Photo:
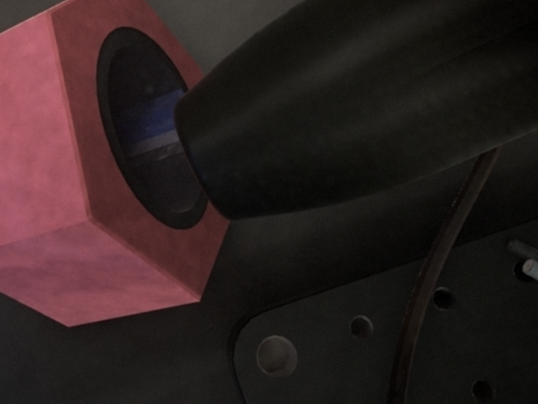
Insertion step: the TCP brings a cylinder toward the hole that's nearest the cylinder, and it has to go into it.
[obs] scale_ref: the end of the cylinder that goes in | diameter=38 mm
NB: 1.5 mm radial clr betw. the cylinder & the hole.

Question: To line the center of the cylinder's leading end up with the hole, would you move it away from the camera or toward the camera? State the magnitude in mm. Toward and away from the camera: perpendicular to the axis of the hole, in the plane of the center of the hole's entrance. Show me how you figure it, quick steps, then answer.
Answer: Leading end at (197, 163), hole at (160, 125)
Gap along the axis ≈ 13.8 mm
Pushed straight in, it lands at (138, 182)
Its miss has a component of 38.4 px toward the camera
Scale that way ≈ 2.15 px/mm
Offset = 38.4 / 2.15 = 17.9 mm
=> Away, 17.9 mm
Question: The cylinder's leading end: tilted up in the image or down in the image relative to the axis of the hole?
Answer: Down
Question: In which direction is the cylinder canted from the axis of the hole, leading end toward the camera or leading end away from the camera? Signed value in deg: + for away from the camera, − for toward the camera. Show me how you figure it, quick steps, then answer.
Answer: If it were straight, the cylinder would be seen about 66° from end-on
It's seen about 81° from end-on
Its rear end leans 81 - 66 = 15° away from the camera, so its leading end points toward the camera
=> -15
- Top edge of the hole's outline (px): (132, 42)
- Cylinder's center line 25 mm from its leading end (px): (317, 107)
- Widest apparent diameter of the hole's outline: 178 px
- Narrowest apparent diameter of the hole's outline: 79 px
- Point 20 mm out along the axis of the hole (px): (238, 98)
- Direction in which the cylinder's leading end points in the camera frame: [-0.88, 0.43, 0.18]
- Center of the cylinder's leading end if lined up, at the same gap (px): (213, 107)
